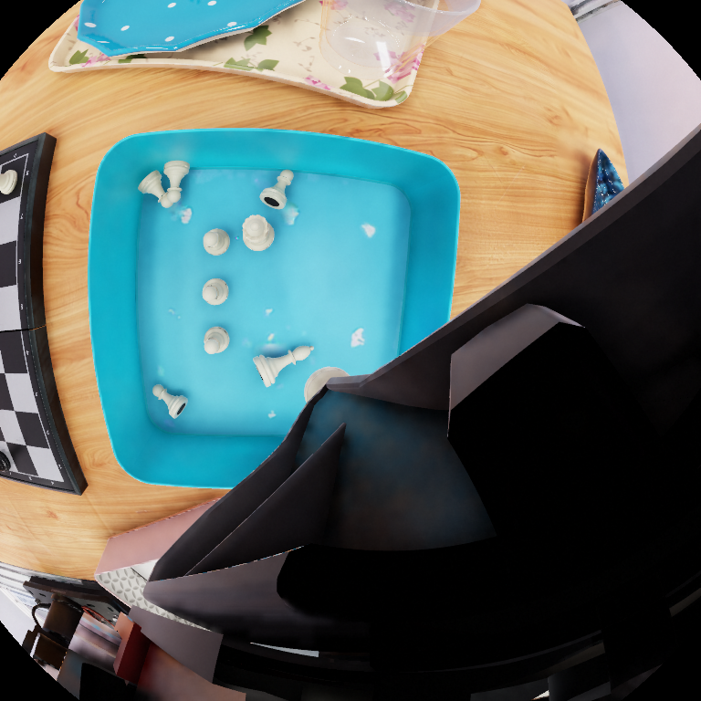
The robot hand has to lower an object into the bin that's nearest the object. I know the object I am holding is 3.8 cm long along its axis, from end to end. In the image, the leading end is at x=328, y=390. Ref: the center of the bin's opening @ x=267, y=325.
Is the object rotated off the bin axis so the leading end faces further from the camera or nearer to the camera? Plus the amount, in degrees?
Unclear from this view: somewhere between 17° nearer and 13° further. I'd look again from closer, or from another side.
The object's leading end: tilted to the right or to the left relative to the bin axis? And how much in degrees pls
Can't tell exactly from this view: probably between 13° left and 17° right. I'd look again from closer, or from another side.
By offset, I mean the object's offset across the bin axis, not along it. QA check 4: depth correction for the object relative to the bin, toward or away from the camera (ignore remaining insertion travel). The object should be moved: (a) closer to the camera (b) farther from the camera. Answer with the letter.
a
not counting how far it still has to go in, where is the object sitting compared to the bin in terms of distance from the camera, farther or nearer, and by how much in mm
farther, 28 mm
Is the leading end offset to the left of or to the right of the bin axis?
Right
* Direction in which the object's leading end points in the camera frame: [-0.29, -0.15, 0.95]
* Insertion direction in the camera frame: [-0.25, -0.25, 0.94]
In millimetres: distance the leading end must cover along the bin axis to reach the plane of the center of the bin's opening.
Can't tell exactly when looking along the axis: roughly 20 to 35 mm. A look from the side would settle it.
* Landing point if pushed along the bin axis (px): x=319, y=371
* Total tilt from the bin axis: 6°
